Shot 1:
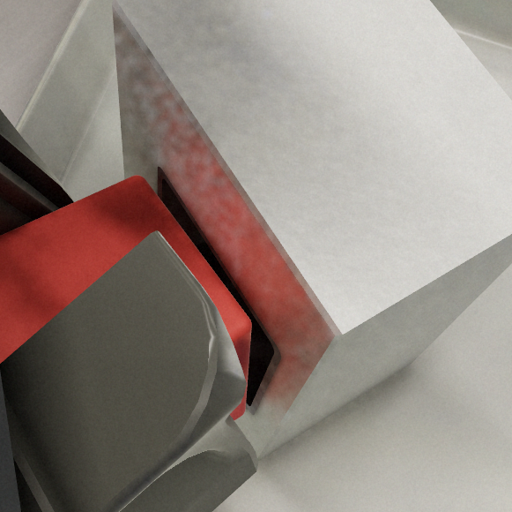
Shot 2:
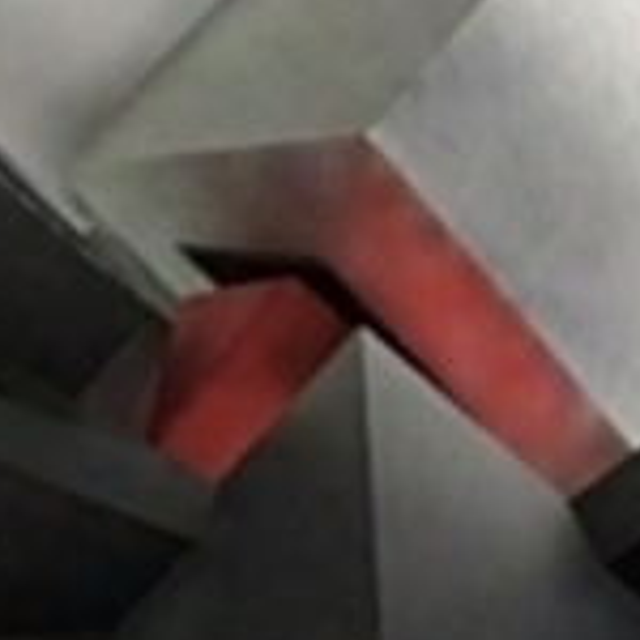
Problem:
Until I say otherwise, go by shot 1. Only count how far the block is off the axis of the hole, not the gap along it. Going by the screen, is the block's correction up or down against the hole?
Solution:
The correction is down on the screen.

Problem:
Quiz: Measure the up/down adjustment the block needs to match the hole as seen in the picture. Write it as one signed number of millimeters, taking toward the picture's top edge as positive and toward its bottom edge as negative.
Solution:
-1.5 mm

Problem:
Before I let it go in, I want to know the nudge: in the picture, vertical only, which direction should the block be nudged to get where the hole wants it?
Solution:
Down

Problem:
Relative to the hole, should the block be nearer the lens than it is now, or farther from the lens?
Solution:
Farther
